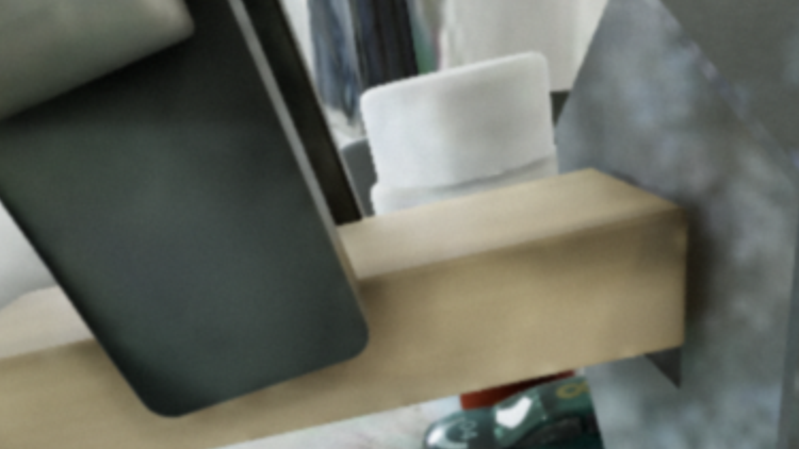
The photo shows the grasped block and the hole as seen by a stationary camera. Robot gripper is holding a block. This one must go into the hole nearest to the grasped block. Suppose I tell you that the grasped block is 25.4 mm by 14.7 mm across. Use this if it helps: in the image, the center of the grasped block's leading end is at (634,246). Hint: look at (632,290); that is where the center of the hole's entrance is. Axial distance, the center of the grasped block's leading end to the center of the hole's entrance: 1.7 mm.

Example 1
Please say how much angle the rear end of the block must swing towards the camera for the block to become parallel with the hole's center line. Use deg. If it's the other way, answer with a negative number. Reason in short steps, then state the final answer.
If it were straight, the block would be seen about 69° from end-on
It's seen about 69° from end-on
Its rear end leans 69 - 69 = 0°
Final answer: 0
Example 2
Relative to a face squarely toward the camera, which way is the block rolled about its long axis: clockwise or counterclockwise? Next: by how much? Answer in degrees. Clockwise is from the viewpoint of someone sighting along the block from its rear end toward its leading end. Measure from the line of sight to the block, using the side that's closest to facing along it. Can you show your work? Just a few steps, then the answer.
Across its leading end, its midline runs from (633,183) to (635,303)
Square to the camera, that would run from (624,183) to (644,307)
So it's rolled about 21° clockwise
Final answer: clockwise, 21°
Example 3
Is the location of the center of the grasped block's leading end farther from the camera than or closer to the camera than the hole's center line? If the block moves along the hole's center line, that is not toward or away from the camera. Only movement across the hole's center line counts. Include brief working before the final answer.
Leading end at (634,246), hole at (632,290)
Gap along the axis ≈ 1.7 mm
Pushed straight in, it lands at (649,243)
Its miss has a component of 24.5 px closer to the camera
Scale that way ≈ 3.04 px/mm
Offset = 24.5 / 3.04 = 8.1 mm
Final answer: closer
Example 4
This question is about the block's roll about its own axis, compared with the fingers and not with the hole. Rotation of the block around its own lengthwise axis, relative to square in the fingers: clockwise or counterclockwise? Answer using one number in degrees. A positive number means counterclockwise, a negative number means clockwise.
3
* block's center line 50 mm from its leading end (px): (220,338)
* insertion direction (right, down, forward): [0.98, -0.22, -0.02]
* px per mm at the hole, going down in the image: 7.5
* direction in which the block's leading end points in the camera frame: [0.98, -0.22, 0.00]
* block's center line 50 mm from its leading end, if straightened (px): (222,338)
